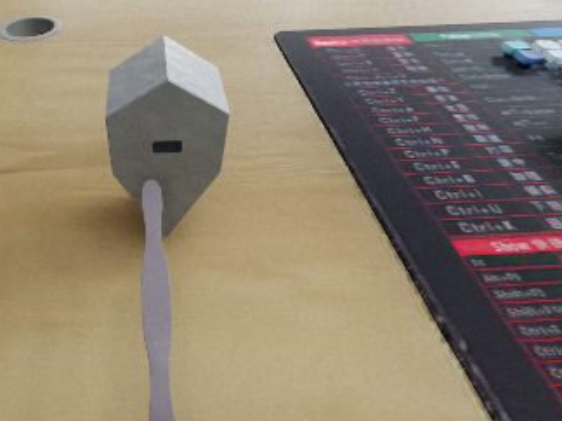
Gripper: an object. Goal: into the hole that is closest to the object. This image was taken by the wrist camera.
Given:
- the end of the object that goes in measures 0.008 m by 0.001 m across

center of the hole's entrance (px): x=167, y=146
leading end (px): x=150, y=180
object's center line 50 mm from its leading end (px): x=155, y=277
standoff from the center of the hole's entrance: 16.6 mm
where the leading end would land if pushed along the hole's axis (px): x=150, y=155

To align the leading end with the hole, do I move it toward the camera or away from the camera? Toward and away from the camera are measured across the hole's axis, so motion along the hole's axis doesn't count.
toward

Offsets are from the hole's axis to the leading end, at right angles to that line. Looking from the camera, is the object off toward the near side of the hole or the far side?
Far side

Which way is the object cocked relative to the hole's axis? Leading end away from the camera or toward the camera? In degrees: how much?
toward, 1 degree

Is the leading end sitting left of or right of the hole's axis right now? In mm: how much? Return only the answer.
left, 7.7 mm
